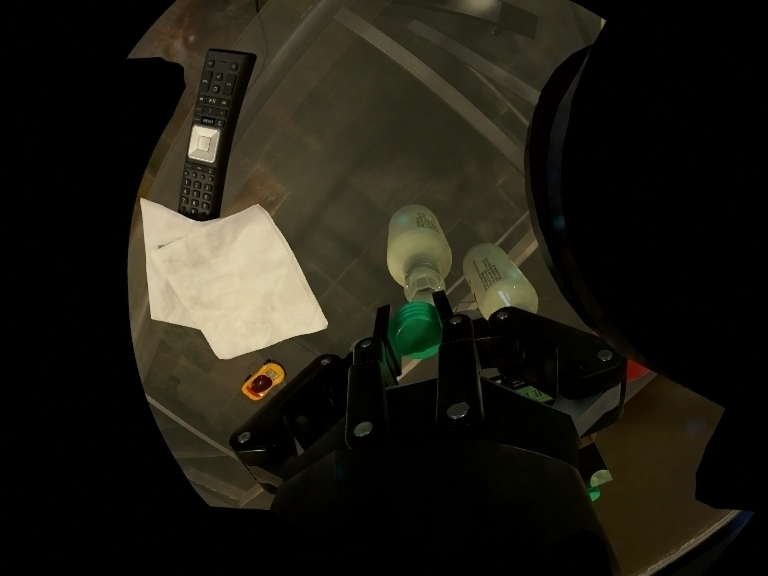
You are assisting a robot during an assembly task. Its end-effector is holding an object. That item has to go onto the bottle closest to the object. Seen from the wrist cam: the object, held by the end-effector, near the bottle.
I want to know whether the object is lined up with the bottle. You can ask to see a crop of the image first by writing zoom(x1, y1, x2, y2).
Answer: zoom(370, 260, 480, 370)
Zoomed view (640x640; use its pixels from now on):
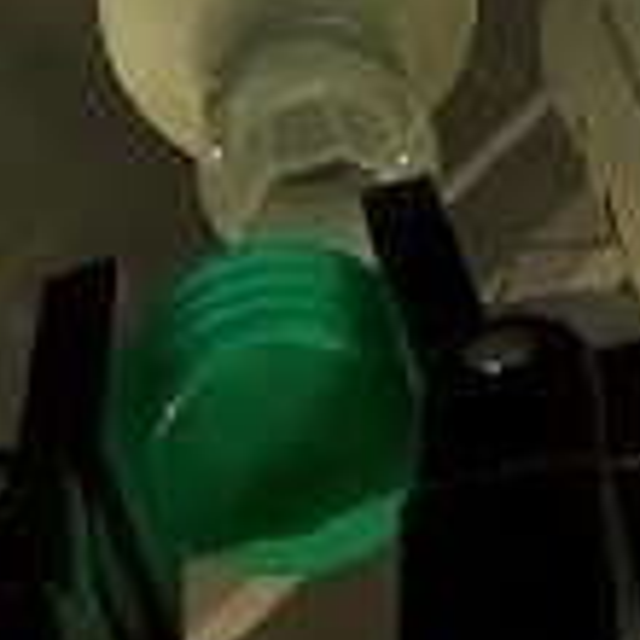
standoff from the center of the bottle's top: 14.4 mm
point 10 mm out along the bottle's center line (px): [339, 289]
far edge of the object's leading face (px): [293, 473]
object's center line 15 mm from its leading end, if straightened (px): [286, 448]
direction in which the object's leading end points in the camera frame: [0.03, -0.43, 0.90]
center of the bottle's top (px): [330, 240]
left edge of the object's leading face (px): [138, 377]
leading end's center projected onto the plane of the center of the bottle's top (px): [269, 283]
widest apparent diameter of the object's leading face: 280 px
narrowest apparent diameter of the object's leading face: 239 px
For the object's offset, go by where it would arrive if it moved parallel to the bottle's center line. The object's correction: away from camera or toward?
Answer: Toward the camera.
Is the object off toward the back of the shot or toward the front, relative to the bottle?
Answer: Toward the back
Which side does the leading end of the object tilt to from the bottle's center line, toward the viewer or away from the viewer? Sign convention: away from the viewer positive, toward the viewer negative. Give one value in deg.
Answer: -1
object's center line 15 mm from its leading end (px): [286, 449]
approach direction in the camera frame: [0.03, -0.42, 0.91]
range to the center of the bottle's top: 19.6 cm
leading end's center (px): [277, 358]
